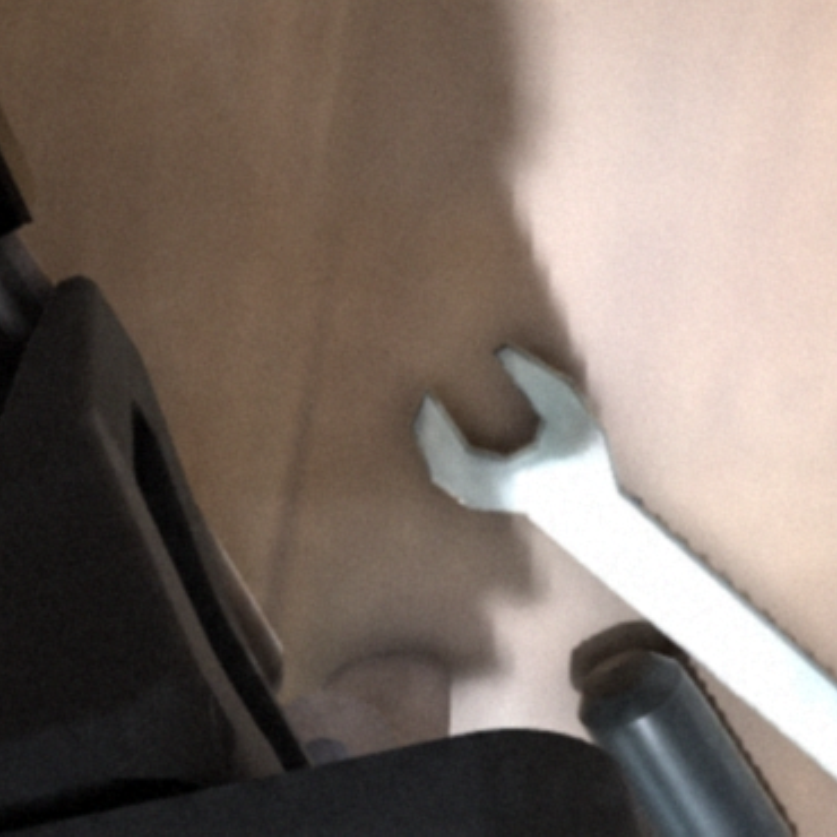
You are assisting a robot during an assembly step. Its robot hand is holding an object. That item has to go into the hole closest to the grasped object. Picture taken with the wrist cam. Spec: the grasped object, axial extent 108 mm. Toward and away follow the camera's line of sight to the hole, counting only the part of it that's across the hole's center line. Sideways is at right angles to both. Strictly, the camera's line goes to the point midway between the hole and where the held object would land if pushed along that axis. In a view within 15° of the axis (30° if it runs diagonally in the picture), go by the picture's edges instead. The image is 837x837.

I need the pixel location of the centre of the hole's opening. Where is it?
(320, 770)

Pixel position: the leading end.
(273, 683)

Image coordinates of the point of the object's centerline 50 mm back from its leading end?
(104, 432)

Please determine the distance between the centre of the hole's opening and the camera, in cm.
21.5 cm

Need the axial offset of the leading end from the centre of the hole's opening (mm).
16.8 mm

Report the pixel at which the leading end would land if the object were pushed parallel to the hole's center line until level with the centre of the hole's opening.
(321, 749)

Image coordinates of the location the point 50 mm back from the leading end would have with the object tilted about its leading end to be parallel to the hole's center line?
(99, 445)

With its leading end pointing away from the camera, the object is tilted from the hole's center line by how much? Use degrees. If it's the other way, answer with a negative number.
-1

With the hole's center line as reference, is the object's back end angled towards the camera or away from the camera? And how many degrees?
Away, 1°

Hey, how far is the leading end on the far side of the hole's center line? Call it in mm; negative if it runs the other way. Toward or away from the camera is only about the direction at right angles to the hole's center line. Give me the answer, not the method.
2.2

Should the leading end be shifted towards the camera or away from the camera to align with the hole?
Towards

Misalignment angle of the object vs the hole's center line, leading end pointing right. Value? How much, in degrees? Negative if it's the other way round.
-1

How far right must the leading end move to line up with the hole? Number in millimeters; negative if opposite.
-1.7
